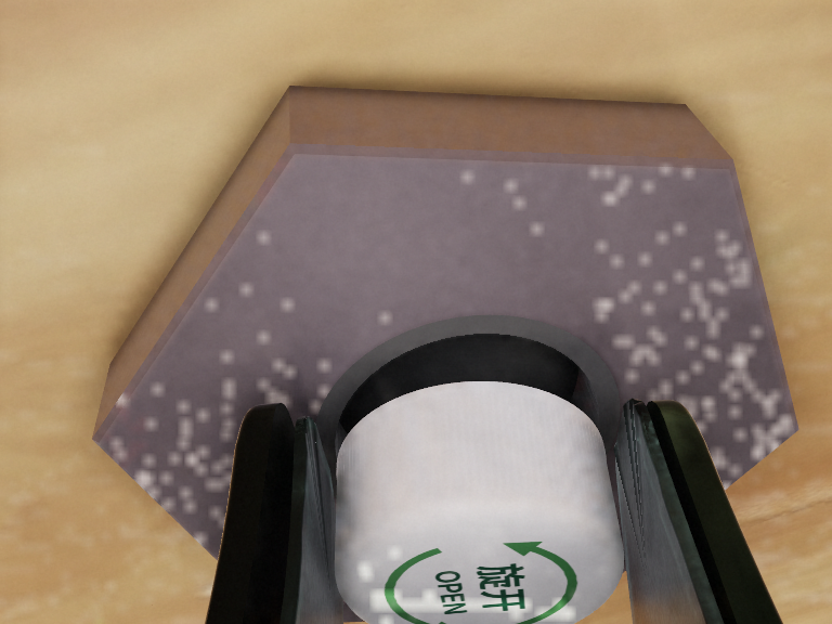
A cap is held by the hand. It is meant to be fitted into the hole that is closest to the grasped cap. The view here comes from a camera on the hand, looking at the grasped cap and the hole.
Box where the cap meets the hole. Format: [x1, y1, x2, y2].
[260, 134, 750, 624]
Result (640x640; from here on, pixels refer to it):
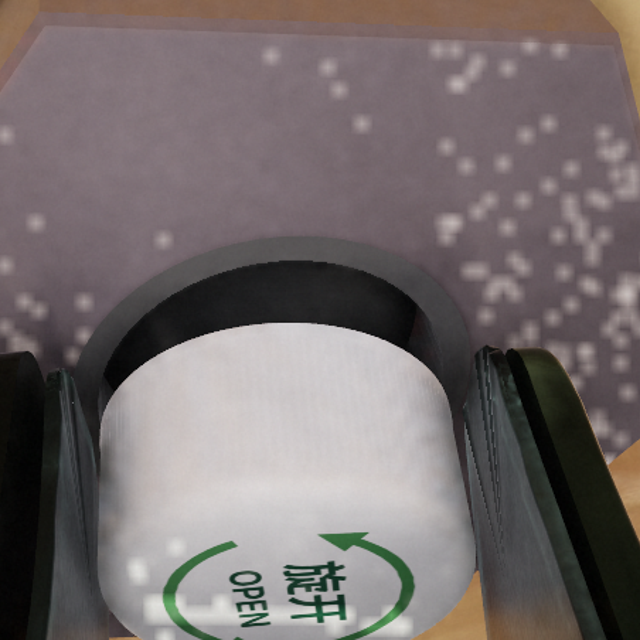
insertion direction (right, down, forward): [-0.12, -0.60, 0.79]
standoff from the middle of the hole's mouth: 4.7 mm
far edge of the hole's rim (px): (296, 504)
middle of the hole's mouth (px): (272, 396)
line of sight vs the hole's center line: 47°
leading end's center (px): (274, 434)
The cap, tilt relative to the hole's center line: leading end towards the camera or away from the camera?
towards
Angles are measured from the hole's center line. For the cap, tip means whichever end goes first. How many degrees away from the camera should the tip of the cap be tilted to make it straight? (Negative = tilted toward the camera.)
7°
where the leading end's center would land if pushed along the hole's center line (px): (266, 395)
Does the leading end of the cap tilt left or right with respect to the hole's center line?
right
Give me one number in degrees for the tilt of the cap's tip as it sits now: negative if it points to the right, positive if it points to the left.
-7°
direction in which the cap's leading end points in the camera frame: [-0.03, -0.71, 0.70]
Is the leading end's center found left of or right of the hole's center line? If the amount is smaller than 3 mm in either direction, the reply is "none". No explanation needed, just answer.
none
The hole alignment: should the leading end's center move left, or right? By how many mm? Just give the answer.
0.5 mm right
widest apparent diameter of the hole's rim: 347 px
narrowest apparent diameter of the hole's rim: 242 px
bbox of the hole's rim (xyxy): [98, 260, 442, 509]
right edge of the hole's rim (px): (442, 358)
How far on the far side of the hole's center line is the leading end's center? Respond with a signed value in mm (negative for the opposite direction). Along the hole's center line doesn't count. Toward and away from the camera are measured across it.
-0.3
